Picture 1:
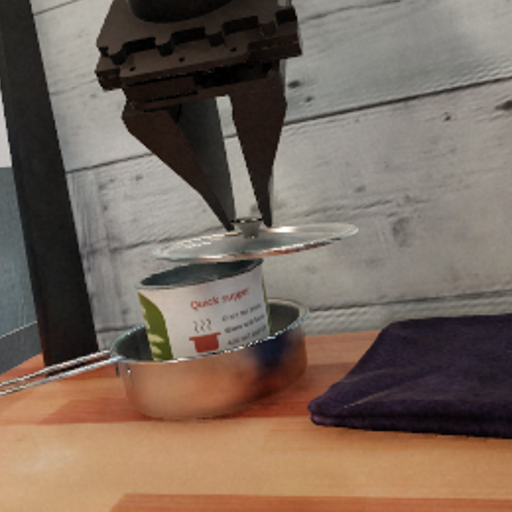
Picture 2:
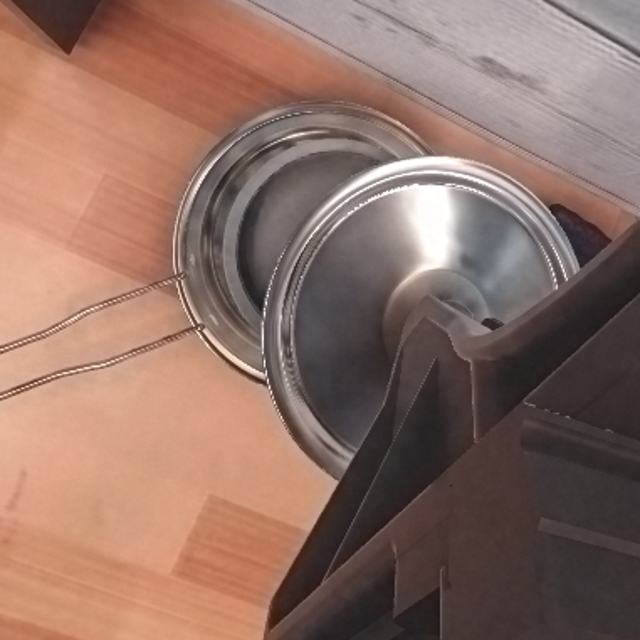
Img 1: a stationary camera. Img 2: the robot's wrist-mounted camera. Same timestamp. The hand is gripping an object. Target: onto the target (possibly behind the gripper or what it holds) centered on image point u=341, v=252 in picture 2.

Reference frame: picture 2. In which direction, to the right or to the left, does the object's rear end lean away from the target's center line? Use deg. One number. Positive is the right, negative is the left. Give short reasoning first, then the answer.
Leading end at x=433, y=324
10 mm back along its center line: x=444, y=330
If it were straight, that would be at x=442, y=330
The difference has a component of 2.4 px to the right
At about 3.59 px/mm, that's 2.4 / 3.59 = 0.7 mm
Its rear end leans asin(0.7 / 10) = 4° that way, so its leading end points to the left
So: 4
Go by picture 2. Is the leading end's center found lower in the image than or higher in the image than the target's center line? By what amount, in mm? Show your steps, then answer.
Leading end at x=433, y=324, target at x=341, y=252
Gap along the axis ≈ 8.6 mm
Pushed straight on, it lands at x=426, y=318
Its miss has a component of 68.3 px toward the bottom of the picture
Scale that way ≈ 3.4 px/mm
Offset = 68.3 / 3.4 = 20.1 mm
So: lower, 20.1 mm
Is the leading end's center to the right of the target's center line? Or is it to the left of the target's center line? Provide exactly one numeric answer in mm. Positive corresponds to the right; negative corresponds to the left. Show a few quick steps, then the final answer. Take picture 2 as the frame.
Leading end at x=433, y=324, target at x=341, y=252
Gap along the axis ≈ 8.6 mm
Pushed straight on, it lands at x=426, y=318
Its miss has a component of 84.3 px to the right
Scale that way ≈ 3.33 px/mm
Offset = 84.3 / 3.33 = 25.3 mm
So: 25.3
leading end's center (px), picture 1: x=252, y=246
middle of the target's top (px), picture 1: x=200, y=270
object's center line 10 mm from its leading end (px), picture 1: x=249, y=225
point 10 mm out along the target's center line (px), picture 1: x=196, y=250
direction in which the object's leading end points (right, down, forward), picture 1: [0.13, 0.99, -0.03]
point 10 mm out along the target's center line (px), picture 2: x=345, y=254
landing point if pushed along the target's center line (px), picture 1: x=256, y=265
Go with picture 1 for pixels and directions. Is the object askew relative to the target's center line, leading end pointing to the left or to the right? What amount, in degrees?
left, 4 degrees
